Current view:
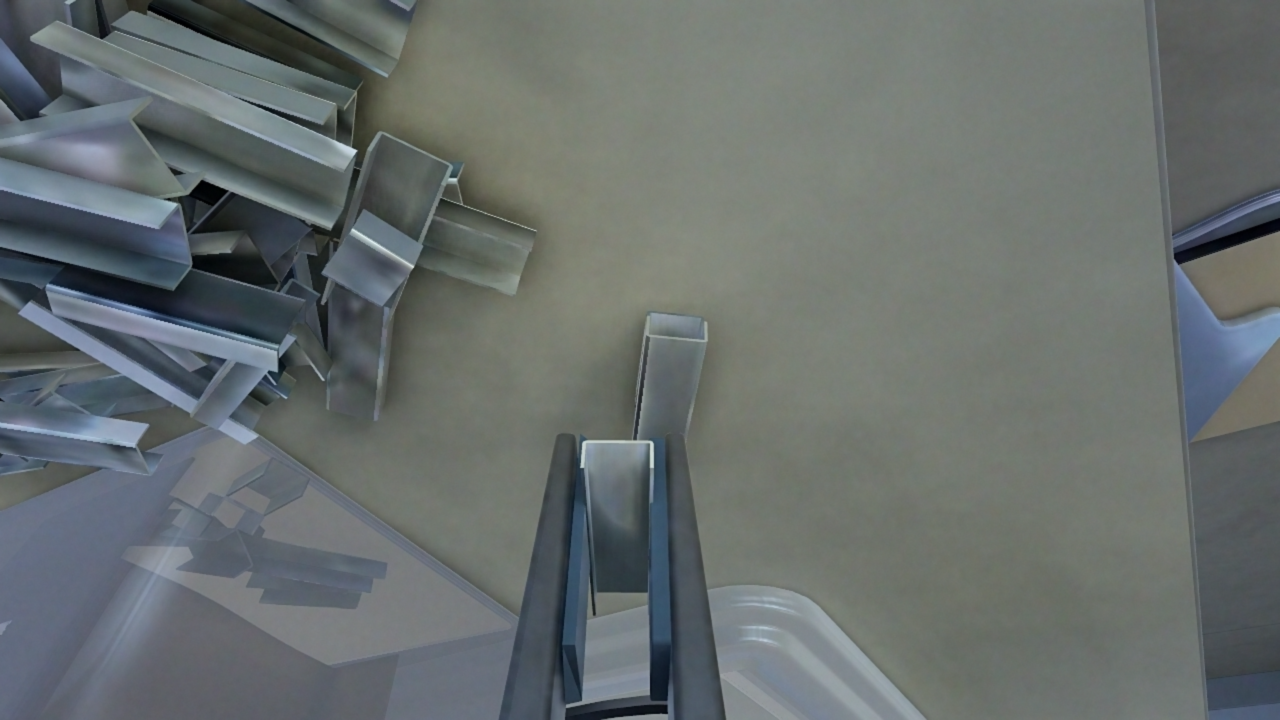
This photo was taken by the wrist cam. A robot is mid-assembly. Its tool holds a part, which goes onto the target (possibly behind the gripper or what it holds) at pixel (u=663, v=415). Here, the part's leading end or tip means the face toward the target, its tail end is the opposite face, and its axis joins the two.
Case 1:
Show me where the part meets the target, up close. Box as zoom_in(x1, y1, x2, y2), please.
zoom_in(470, 310, 850, 690)
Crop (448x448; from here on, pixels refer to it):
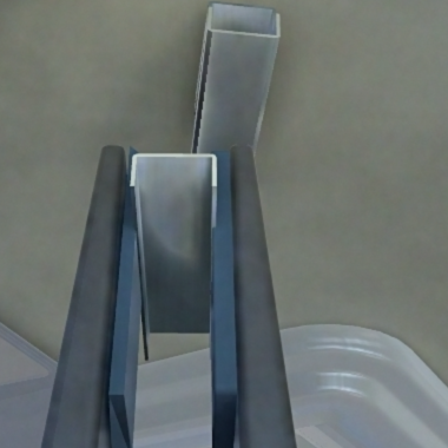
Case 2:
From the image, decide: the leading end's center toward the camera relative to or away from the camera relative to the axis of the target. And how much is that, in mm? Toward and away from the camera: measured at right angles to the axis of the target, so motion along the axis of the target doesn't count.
away, 2 mm
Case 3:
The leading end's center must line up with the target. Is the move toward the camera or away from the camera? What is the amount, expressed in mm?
toward, 2 mm
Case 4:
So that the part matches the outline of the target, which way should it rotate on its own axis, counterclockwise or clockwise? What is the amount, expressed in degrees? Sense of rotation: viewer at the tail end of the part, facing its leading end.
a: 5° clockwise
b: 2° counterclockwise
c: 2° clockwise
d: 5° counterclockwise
a
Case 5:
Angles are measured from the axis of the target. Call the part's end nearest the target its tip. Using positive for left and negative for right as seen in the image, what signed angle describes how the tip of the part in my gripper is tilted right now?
3°
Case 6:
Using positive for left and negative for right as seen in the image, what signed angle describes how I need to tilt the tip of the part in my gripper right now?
-3°
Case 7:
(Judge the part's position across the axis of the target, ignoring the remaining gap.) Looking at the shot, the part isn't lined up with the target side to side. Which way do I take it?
Right
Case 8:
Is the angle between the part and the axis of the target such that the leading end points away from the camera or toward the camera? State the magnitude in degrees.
away, 4°
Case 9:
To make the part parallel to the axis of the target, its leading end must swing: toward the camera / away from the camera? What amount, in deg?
toward, 4°
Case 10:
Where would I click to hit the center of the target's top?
(228, 124)
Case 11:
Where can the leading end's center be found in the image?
(177, 252)
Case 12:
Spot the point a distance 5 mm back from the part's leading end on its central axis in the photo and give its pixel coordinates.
(176, 277)
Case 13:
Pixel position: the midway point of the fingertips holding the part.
(178, 189)
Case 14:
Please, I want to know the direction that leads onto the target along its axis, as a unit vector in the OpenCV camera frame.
[0.06, -0.71, 0.70]
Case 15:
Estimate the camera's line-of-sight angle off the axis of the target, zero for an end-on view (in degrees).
50°
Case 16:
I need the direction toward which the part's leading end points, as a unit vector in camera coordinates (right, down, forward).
[0.00, -0.67, 0.74]
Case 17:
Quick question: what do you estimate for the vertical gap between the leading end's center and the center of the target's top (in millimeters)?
28 mm
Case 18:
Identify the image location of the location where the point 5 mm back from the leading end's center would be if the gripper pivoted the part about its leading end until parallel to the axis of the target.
(175, 278)
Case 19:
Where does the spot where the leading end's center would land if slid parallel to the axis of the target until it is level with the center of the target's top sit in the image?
(188, 127)
